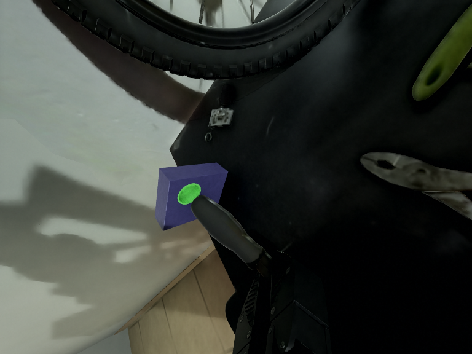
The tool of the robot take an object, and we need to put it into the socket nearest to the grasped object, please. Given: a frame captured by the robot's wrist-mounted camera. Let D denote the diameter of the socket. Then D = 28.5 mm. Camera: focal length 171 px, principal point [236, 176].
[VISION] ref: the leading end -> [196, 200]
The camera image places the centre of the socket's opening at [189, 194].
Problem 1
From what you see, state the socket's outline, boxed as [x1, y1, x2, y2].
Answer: [179, 184, 199, 203]

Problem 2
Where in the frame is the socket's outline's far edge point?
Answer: [194, 199]

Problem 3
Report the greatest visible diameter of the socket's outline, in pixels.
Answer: 23

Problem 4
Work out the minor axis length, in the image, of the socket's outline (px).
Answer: 15

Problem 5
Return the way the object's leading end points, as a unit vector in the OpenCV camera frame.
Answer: [-0.71, -0.55, 0.44]

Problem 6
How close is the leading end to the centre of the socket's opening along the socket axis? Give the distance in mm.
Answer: 7 mm

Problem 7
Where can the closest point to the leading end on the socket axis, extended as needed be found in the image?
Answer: [192, 197]

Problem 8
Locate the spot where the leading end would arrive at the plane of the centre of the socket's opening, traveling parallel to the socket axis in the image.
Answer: [193, 197]

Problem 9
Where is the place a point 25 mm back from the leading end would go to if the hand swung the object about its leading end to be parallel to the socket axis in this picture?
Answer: [207, 212]

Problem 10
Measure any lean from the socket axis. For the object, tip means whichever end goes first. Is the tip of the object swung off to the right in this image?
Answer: No.

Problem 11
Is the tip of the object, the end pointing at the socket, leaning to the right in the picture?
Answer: No

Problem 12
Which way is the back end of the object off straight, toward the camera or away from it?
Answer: Away from the camera, by 7°.

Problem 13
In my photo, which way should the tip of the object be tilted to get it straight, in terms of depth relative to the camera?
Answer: Away from the camera

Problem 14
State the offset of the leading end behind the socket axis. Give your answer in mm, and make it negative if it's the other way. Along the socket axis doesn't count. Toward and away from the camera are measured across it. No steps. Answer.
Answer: 10

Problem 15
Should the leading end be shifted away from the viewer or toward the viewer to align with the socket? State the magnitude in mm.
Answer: 10 mm toward
